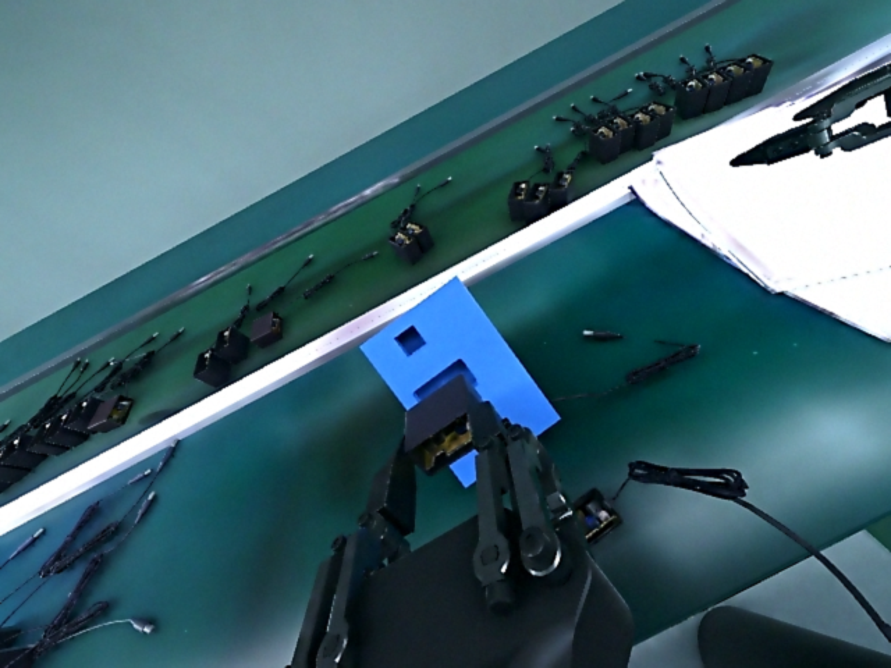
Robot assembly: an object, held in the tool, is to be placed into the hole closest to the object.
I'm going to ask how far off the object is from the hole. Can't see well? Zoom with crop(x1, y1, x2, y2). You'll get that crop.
crop(350, 340, 510, 500)
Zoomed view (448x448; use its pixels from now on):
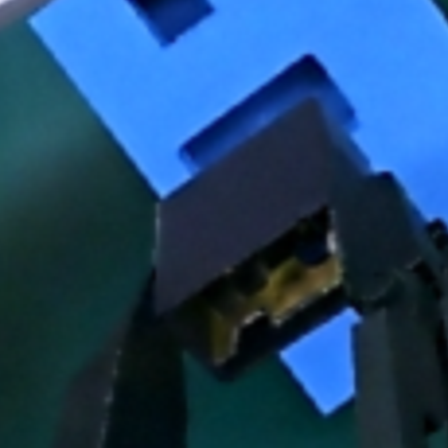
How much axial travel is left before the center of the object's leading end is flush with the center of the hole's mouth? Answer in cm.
Unclear when looking along the axis: probably 2.5 to 5.2 cm. A side view would help.
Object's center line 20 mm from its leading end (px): (271, 231)
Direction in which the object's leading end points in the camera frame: [-0.11, -0.37, 0.92]
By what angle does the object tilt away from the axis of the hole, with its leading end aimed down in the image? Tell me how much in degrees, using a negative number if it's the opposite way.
-19.6
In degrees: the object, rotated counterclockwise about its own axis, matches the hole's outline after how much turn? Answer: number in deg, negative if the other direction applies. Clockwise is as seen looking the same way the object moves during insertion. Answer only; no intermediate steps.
-1.3
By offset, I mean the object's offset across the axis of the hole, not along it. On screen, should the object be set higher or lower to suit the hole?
higher
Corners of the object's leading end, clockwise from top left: (152, 201), (312, 89), (371, 159), (216, 264)
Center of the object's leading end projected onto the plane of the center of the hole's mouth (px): (261, 143)
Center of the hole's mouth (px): (269, 137)
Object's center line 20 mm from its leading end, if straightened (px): (263, 204)
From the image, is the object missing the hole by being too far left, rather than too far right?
Yes
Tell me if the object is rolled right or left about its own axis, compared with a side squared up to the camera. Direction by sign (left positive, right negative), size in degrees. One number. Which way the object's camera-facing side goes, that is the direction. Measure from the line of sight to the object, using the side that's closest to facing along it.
28.5
